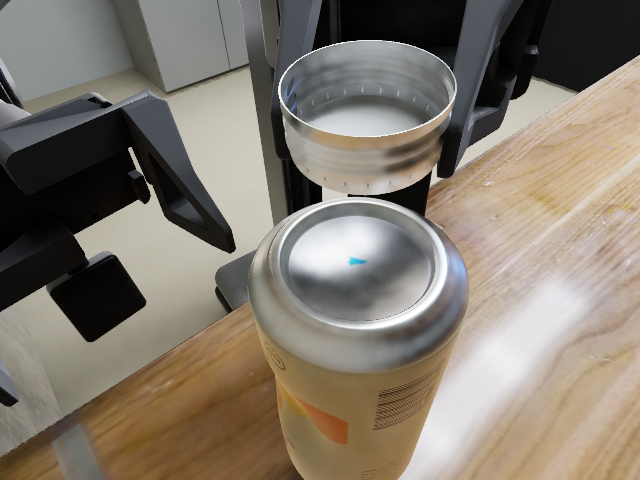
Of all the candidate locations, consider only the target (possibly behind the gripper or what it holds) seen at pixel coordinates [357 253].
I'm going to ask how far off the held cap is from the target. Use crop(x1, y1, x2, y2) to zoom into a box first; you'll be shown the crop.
crop(230, 20, 600, 390)
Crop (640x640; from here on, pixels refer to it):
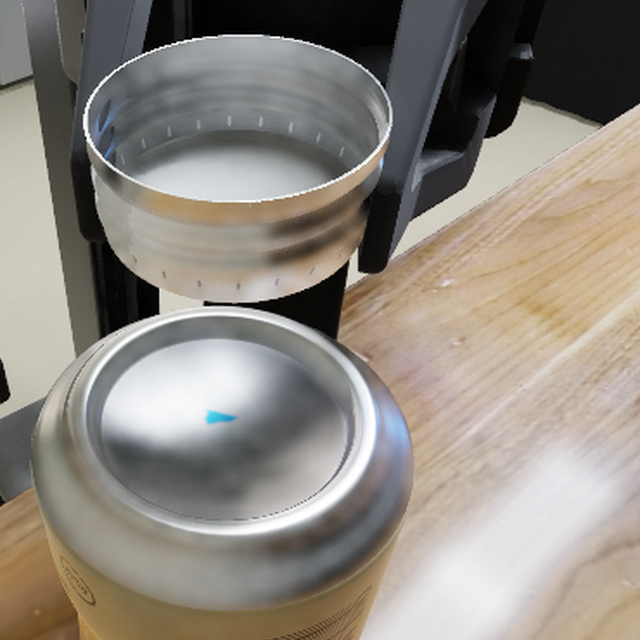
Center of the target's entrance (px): x=221, y=404
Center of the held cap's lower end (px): x=232, y=215
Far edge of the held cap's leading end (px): x=236, y=142
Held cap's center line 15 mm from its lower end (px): x=235, y=122
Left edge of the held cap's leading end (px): x=105, y=214
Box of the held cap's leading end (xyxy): [104, 142, 365, 307]
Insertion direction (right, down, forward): [0.03, 0.69, 0.72]
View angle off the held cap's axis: 52°
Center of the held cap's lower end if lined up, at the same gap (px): x=228, y=250
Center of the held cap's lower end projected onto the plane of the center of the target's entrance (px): x=224, y=368
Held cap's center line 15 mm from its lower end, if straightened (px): x=238, y=117
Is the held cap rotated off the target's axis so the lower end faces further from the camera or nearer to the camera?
Further
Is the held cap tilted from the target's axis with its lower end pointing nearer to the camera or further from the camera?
Further
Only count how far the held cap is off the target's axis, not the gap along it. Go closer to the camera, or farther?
Closer.
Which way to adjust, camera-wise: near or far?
Near.
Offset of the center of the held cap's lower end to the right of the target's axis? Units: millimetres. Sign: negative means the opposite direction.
0.3
